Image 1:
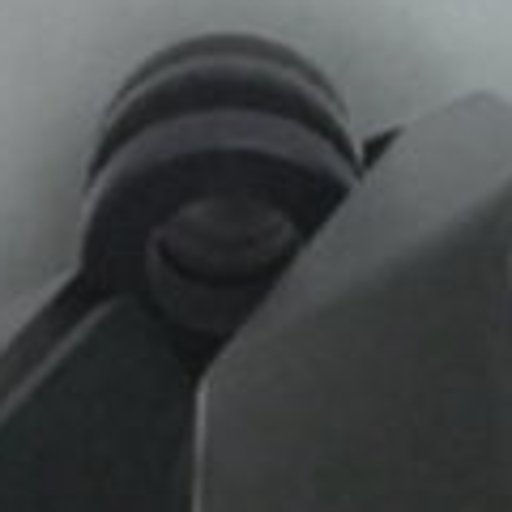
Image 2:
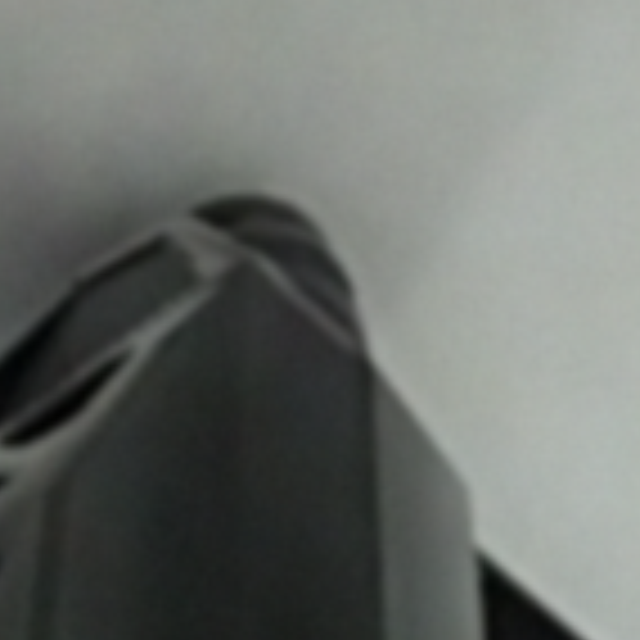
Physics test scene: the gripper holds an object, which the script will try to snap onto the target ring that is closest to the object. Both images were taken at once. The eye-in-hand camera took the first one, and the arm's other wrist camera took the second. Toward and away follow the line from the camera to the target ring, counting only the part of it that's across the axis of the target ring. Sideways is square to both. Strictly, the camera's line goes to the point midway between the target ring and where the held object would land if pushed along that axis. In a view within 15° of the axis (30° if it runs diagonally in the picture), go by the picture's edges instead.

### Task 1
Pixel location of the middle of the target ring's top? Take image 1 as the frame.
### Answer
[225, 205]
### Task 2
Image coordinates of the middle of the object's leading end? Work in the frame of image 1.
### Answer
[226, 225]
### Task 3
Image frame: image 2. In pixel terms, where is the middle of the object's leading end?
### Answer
[267, 347]
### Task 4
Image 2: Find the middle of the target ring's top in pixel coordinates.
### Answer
[260, 327]
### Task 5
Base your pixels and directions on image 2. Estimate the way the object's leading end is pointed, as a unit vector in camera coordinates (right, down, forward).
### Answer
[0.08, -0.41, 0.91]
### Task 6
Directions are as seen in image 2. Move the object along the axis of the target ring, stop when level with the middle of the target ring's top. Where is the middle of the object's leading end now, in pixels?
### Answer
[260, 329]
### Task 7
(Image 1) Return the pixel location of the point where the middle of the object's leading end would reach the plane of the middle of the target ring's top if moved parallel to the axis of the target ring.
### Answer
[227, 206]
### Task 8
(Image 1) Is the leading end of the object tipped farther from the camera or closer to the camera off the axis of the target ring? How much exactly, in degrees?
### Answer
closer, 13.4°
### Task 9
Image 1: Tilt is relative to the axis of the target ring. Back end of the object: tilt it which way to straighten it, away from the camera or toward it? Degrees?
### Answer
Toward the camera, 13.4°
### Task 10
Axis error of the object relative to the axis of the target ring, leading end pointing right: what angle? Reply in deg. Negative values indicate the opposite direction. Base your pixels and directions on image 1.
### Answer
-3.4
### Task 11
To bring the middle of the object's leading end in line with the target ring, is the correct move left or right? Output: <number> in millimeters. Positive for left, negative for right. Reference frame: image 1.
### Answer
0
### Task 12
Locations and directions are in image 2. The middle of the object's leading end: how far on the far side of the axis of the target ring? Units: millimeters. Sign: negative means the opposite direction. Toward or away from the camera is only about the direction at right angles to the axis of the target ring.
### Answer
0
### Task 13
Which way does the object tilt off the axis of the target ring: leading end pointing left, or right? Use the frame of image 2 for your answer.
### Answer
right
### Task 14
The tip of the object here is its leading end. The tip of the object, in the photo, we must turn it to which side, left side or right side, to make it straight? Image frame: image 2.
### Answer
left
